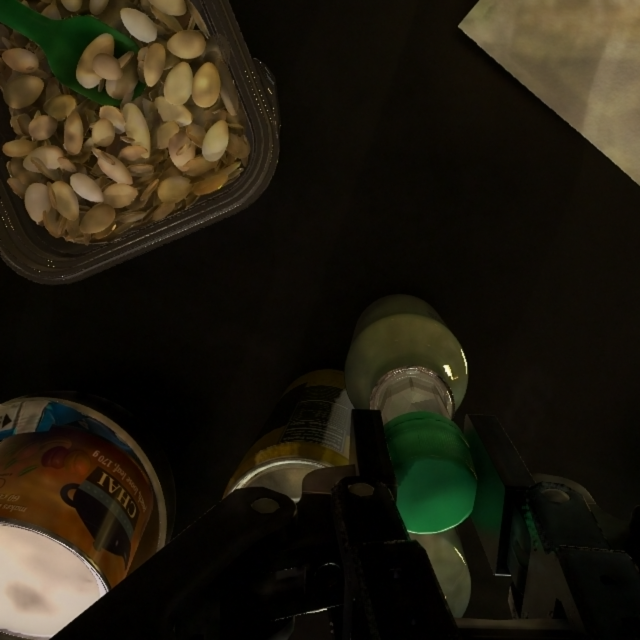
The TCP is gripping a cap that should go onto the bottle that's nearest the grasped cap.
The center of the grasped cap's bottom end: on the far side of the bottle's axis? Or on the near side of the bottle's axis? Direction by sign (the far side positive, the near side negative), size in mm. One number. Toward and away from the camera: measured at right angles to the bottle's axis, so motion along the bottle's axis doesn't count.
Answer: 2.3
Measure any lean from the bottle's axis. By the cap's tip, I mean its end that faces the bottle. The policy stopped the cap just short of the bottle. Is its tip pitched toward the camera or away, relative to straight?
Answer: Its tip is pitched toward the camera.
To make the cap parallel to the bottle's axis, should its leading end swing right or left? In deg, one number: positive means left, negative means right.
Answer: -1.0
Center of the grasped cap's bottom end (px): (418, 450)
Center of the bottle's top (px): (414, 422)
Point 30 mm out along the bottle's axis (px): (420, 455)
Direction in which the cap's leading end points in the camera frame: [0.01, -0.44, 0.90]
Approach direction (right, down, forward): [0.09, -0.13, 0.99]
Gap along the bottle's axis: 18.9 mm
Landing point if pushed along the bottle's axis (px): (414, 429)
